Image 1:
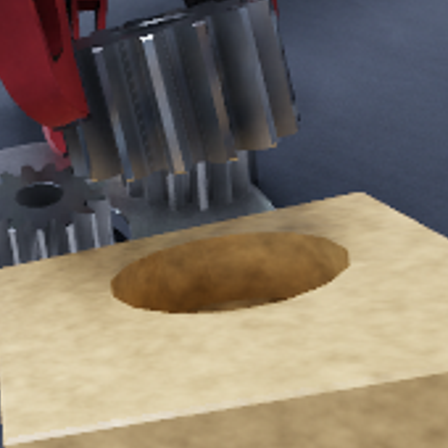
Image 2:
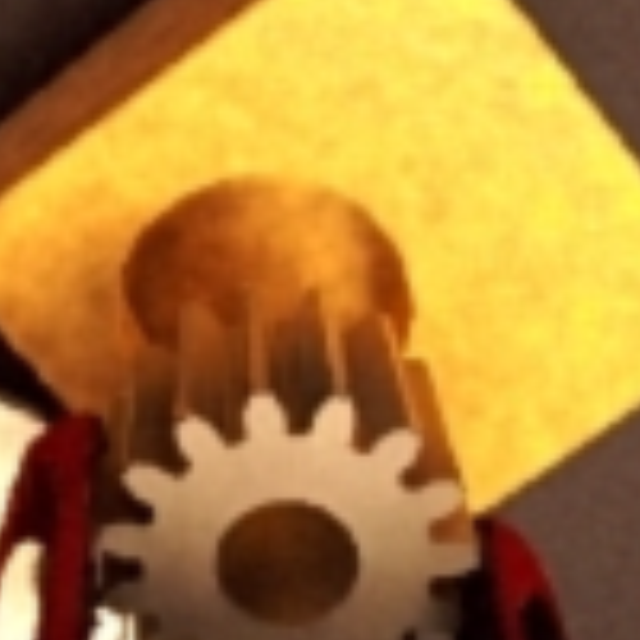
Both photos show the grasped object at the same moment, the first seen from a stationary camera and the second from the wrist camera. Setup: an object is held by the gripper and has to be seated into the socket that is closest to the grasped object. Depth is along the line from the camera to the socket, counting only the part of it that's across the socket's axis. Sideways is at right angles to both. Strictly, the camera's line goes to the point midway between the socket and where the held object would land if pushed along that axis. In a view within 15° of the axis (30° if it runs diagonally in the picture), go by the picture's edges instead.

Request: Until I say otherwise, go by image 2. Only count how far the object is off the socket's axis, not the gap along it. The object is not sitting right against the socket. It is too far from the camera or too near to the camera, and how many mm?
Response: Too far from the camera, by 2.6 mm.
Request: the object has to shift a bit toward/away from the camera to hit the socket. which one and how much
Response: toward, 2.6 mm
